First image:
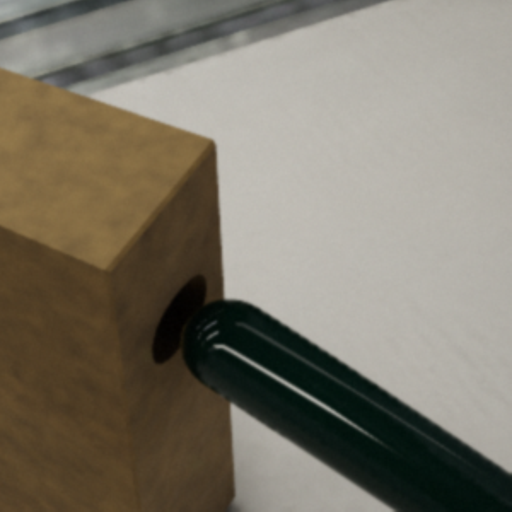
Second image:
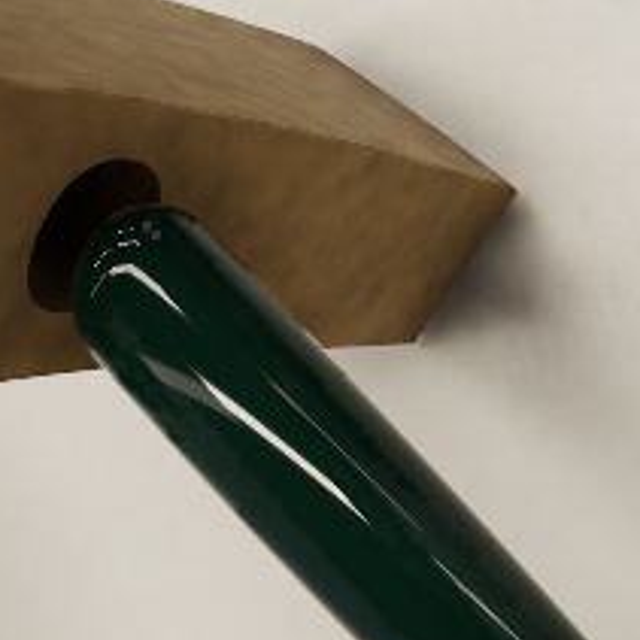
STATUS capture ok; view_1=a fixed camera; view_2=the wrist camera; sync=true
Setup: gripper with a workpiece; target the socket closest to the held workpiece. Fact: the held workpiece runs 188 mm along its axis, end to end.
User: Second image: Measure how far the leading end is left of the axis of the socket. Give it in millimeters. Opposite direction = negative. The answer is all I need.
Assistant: -0.4
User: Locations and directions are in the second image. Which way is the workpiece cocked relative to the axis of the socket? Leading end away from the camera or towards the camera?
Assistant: Towards
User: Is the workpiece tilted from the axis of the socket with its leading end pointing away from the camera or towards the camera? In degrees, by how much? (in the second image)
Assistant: Towards, 11°
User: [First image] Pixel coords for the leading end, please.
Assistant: x=192, y=319
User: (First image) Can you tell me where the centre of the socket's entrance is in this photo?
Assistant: x=179, y=319
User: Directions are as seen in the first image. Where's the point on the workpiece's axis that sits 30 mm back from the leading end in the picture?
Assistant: x=377, y=443
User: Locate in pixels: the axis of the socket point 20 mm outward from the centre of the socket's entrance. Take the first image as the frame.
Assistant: x=308, y=375
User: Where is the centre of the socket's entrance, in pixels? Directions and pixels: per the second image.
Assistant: x=94, y=238
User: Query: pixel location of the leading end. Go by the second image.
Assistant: x=103, y=242
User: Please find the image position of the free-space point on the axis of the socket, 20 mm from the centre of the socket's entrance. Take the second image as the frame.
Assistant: x=219, y=380
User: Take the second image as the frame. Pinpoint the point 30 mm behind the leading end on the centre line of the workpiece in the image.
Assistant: x=338, y=497
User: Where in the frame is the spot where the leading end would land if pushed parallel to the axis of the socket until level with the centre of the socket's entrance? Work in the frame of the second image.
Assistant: x=94, y=232
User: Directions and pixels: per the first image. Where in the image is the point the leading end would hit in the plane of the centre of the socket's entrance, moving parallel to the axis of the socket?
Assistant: x=182, y=315
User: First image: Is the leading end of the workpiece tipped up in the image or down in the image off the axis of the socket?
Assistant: Up
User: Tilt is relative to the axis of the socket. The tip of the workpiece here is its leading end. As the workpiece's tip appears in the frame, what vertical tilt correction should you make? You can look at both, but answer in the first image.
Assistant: Tip tilted down
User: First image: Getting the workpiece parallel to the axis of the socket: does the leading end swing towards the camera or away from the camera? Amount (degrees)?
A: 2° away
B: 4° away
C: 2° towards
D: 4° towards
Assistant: B
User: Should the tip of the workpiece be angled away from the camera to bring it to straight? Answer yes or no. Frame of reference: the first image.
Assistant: yes
